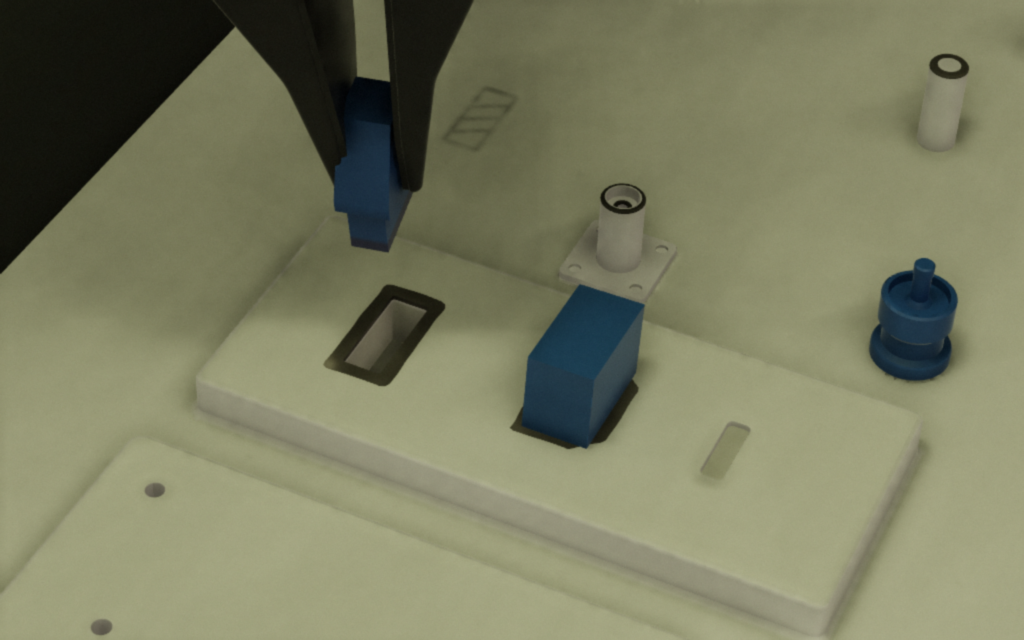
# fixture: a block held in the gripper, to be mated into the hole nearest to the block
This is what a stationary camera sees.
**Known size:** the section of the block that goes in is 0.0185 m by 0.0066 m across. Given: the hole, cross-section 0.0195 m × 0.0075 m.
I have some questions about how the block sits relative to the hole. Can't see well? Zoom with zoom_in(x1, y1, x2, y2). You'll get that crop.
zoom_in(60, 0, 580, 520)
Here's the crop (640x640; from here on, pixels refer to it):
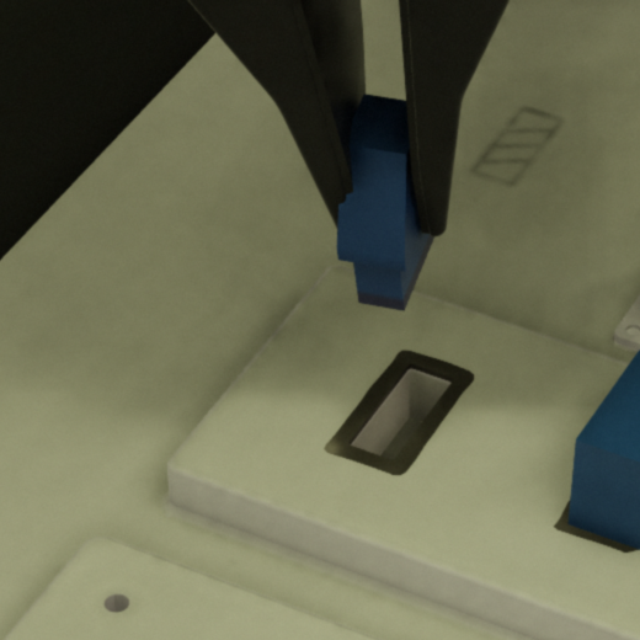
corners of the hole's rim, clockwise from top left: (409, 362), (455, 378), (393, 461), (346, 444)
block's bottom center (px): (401, 258)
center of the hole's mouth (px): (401, 410)
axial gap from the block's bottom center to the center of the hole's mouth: 28.9 mm
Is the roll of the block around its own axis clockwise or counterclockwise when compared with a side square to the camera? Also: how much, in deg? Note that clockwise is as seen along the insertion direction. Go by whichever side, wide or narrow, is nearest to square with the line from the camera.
22° clockwise
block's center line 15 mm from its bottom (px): (391, 181)
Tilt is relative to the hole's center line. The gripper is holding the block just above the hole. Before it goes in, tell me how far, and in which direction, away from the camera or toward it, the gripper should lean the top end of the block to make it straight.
6 degrees, away from the camera
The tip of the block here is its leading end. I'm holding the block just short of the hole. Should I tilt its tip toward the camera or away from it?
Toward the camera.
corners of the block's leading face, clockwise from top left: (398, 207), (443, 215), (404, 310), (358, 302)
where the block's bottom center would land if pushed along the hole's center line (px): (401, 412)
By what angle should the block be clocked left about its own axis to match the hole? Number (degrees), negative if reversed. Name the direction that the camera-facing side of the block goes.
10
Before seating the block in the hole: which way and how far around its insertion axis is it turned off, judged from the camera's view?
counterclockwise 10°
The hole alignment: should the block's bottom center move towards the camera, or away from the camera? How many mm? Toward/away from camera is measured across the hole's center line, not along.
0.3 mm away
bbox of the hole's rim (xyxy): [346, 362, 455, 461]
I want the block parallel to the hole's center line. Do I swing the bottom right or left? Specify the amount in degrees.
5° left
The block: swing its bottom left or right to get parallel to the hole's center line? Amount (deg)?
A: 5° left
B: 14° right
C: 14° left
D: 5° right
A
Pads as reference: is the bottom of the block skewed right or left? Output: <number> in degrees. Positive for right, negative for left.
-1
